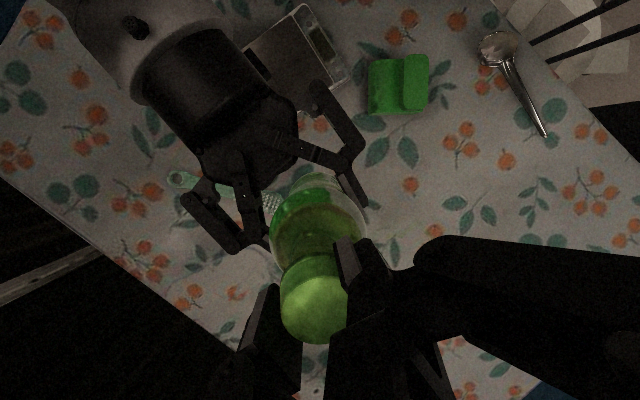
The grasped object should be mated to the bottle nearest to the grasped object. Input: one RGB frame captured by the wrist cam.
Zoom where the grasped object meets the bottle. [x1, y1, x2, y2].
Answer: [250, 190, 390, 330]
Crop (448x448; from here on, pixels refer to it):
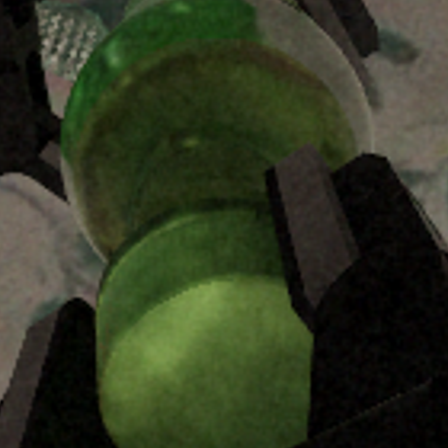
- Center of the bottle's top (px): (216, 263)
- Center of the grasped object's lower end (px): (217, 302)
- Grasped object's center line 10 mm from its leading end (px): (227, 354)
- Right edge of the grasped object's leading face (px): (336, 296)
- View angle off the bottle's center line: 23°
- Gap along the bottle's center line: 1.83 cm
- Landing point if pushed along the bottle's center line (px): (218, 246)
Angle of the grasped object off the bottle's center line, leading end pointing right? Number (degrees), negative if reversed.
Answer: -7
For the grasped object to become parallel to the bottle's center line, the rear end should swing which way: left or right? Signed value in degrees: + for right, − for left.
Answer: -7
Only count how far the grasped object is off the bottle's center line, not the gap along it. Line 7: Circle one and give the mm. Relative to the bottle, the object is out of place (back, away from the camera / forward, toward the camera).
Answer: Forward, toward the camera, 2.6 mm
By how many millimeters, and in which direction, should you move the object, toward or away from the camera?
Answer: 2.6 mm away from the camera
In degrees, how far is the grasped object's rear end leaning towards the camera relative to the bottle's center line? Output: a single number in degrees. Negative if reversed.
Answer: -10
